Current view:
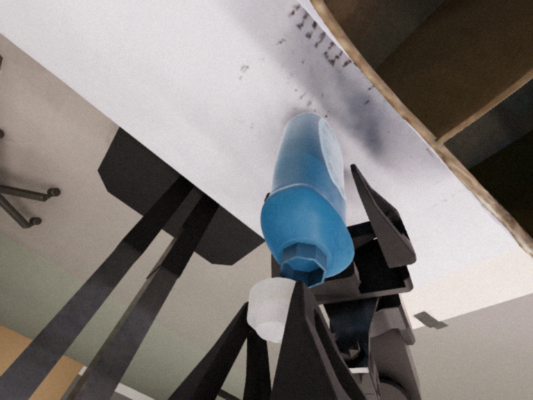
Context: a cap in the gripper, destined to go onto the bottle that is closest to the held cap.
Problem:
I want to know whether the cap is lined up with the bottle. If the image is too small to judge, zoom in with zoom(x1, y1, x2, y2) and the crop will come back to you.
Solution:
zoom(190, 230, 360, 400)
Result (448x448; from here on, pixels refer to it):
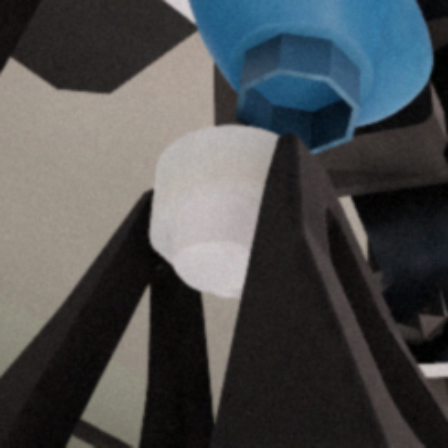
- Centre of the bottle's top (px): x=295, y=113
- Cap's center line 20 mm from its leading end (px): x=234, y=268
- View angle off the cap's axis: 55°
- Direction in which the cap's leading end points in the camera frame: [0.01, -0.56, 0.83]
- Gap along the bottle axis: 8.6 mm
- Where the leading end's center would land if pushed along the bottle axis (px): x=236, y=141
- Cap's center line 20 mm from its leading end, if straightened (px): x=216, y=267
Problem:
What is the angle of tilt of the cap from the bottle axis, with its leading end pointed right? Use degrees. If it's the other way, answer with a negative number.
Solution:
-9
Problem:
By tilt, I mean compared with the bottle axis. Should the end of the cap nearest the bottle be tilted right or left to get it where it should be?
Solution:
right
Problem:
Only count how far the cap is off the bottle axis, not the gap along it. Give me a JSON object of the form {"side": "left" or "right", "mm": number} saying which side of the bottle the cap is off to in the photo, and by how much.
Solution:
{"side": "left", "mm": 11.7}
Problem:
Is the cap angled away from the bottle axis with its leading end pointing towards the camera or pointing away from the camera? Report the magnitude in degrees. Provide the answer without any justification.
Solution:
Away, 1°
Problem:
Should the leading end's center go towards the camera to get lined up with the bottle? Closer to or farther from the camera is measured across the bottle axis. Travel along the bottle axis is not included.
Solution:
Yes
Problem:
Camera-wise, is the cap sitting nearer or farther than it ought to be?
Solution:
farther
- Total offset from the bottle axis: 16.7 mm
